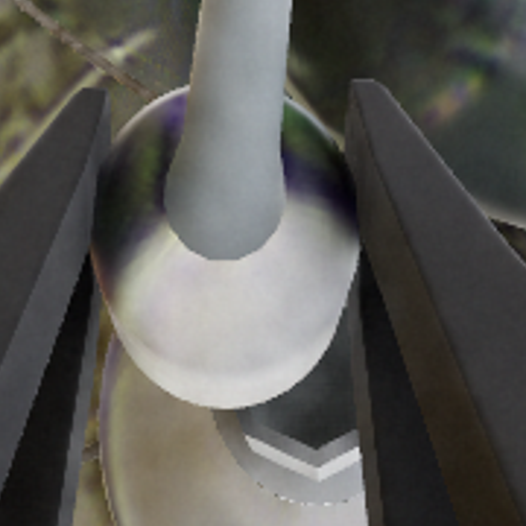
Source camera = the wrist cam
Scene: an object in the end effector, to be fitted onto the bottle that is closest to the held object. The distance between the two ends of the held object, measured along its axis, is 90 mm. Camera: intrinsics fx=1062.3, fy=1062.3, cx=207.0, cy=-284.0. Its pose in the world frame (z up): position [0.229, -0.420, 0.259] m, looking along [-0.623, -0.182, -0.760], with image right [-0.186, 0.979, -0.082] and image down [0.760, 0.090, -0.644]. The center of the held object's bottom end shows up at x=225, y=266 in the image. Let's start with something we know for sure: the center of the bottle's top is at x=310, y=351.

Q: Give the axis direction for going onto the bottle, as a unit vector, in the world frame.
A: [0.00, 0.00, -1.00]
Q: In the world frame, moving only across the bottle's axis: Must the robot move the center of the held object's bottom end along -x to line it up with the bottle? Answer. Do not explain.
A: No
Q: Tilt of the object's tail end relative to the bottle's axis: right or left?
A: Right
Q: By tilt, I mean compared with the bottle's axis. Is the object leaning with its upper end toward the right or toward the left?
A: Its upper end is leaning toward the right.
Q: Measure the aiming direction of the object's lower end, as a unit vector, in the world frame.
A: [0.03, -0.07, -1.00]
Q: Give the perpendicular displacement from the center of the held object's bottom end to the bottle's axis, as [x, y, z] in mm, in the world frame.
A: [5.1, 9.5, 0.0]
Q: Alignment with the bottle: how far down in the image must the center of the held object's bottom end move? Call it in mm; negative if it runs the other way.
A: 7
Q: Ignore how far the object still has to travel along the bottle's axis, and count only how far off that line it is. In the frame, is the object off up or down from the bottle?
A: up
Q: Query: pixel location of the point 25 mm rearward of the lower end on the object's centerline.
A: x=224, y=190
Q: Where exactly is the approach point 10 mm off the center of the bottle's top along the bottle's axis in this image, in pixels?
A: x=309, y=331
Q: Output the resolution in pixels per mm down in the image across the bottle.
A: 11.1
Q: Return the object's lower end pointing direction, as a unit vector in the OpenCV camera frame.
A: [0.01, 0.66, 0.75]
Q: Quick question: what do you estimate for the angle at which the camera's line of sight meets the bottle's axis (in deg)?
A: 9
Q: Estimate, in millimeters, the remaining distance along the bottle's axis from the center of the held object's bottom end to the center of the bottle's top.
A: Can't tell exactly from nearly end-on: roughly 0 to 9 mm. A side view would settle it.
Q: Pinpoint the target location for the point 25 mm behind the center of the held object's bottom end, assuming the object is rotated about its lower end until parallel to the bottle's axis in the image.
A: x=204, y=194
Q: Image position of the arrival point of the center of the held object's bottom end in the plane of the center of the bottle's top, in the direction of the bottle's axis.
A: x=228, y=280
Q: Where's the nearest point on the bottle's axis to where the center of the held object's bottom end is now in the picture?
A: x=309, y=339
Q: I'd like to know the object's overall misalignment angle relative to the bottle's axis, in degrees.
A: 4
